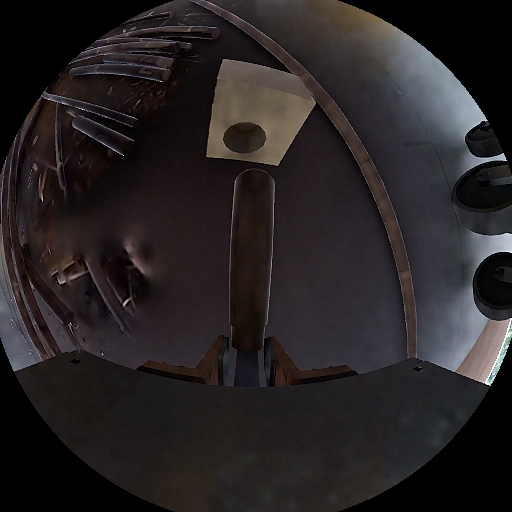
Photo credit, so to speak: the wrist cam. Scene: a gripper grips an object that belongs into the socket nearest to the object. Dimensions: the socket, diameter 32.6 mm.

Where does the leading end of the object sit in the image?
[255, 175]
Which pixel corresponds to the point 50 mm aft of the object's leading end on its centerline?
[251, 241]
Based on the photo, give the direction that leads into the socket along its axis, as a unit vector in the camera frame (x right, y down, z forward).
[-0.06, -0.97, 0.25]
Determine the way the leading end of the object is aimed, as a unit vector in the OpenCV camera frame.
[0.04, -0.99, 0.12]
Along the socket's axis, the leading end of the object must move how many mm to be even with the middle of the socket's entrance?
25.1 mm
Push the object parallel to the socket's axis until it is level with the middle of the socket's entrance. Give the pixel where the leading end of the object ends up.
[253, 152]
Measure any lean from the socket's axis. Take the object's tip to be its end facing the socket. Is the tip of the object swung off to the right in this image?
Yes.
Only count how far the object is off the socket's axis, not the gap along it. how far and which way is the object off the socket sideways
6.0 mm right
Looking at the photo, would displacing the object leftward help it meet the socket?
Yes
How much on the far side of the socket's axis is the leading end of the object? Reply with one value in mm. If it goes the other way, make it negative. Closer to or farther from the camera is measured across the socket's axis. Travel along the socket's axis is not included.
16.0
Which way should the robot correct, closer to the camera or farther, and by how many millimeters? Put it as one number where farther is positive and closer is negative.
-16.0 mm
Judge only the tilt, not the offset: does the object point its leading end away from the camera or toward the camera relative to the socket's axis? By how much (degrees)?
toward, 8 degrees
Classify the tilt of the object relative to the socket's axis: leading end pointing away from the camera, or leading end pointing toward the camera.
toward
